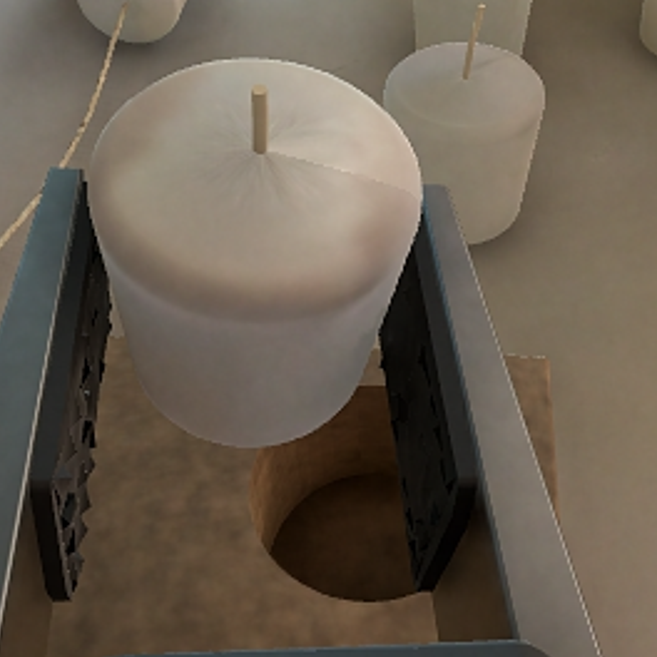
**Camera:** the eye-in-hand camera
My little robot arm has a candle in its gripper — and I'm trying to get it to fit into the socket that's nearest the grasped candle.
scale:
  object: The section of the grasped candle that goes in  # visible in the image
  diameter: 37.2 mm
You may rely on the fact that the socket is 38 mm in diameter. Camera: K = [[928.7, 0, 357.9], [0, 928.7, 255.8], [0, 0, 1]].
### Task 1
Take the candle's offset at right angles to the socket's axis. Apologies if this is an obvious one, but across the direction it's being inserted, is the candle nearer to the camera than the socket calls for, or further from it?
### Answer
further
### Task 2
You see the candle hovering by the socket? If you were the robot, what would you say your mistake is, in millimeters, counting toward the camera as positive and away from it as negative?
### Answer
-11 mm
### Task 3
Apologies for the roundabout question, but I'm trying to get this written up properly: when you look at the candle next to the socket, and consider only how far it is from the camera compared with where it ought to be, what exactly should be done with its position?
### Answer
Move it closer to the camera
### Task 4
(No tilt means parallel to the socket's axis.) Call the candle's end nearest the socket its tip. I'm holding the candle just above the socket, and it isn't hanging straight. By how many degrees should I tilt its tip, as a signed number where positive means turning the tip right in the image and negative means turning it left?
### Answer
7.4°
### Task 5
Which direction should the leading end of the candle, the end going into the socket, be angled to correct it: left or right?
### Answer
right
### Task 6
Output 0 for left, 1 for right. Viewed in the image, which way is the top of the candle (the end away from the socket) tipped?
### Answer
1
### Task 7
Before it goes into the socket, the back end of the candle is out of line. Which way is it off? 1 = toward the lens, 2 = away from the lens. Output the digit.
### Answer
1
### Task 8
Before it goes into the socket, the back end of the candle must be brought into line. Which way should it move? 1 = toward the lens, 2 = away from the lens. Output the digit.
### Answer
2
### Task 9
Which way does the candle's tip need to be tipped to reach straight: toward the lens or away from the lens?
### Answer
Toward the lens, by 7.6°.
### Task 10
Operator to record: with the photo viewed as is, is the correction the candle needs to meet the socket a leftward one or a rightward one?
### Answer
Rightward
